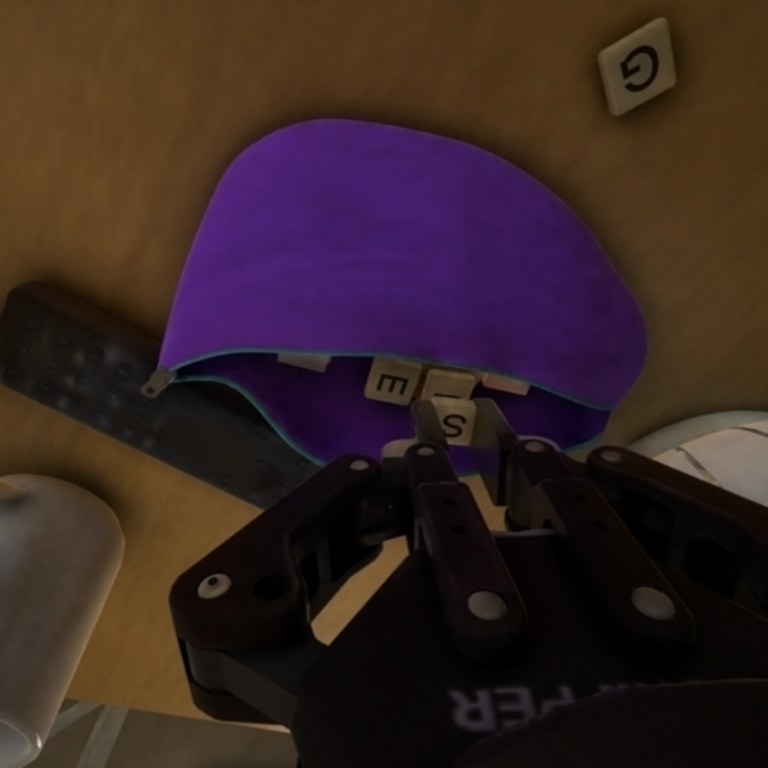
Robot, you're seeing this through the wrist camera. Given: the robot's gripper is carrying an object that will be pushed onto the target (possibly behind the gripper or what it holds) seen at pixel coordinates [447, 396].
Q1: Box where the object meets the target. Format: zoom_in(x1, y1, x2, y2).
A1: zoom_in(370, 300, 530, 460)
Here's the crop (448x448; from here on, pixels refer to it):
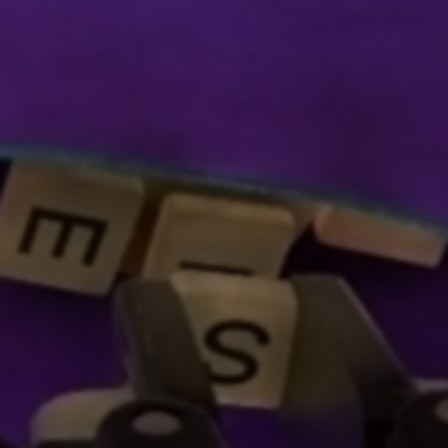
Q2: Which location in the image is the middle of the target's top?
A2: (216, 270)
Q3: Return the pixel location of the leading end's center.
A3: (226, 328)
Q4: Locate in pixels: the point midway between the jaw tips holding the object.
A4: (222, 346)
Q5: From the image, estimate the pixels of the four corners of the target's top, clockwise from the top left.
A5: (168, 208), (299, 226), (261, 328), (137, 313)
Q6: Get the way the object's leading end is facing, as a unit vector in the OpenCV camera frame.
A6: [-0.04, -0.63, 0.78]
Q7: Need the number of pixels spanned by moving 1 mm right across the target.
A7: 7.0
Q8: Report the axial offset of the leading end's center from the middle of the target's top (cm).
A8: 1.91
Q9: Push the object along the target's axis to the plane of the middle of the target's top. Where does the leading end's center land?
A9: (205, 242)
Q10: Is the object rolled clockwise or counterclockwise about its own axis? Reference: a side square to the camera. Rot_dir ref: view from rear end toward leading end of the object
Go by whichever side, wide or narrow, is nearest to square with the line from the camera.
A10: clockwise
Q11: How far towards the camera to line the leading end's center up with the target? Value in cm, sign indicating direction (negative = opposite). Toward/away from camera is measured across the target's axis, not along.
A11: -0.55
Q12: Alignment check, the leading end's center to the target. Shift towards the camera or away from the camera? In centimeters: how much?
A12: 0.55 cm away
